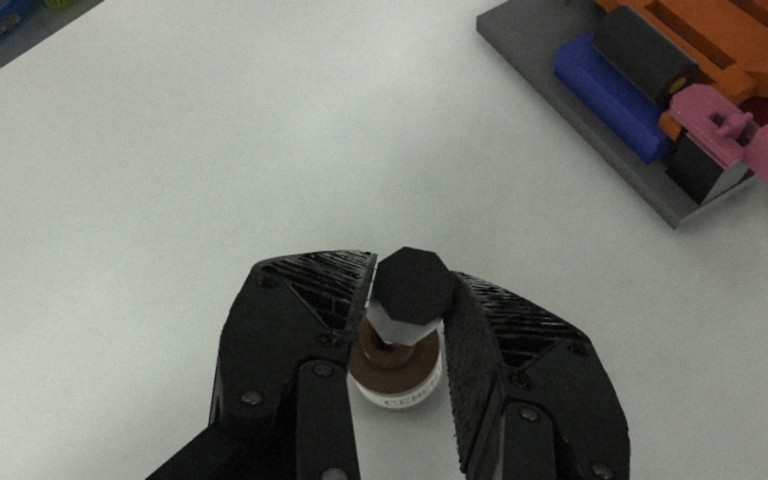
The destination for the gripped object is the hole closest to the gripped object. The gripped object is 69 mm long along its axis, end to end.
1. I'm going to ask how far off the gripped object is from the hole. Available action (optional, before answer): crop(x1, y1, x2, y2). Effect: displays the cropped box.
crop(340, 300, 440, 400)
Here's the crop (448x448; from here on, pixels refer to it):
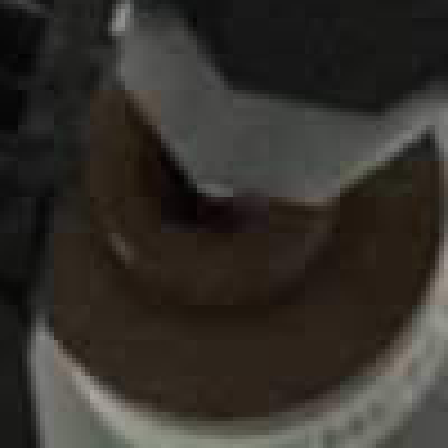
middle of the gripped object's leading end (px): (216, 176)
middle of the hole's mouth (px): (211, 151)
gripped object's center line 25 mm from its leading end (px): (250, 106)
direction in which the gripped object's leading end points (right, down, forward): [-0.10, 0.37, 0.92]
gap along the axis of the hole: 0.8 mm
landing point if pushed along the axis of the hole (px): (217, 179)
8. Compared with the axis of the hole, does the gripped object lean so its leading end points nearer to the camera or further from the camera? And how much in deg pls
9° further
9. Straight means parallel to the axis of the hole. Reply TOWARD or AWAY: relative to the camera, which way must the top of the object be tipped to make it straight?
AWAY
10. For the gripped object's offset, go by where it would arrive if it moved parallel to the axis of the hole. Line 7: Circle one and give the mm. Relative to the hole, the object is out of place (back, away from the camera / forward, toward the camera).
Forward, toward the camera, 2.6 mm
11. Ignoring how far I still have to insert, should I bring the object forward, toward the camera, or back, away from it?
I should bring it back.
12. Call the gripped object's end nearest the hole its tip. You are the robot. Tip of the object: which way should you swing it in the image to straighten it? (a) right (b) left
a
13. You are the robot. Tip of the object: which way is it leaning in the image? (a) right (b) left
b
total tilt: 13°
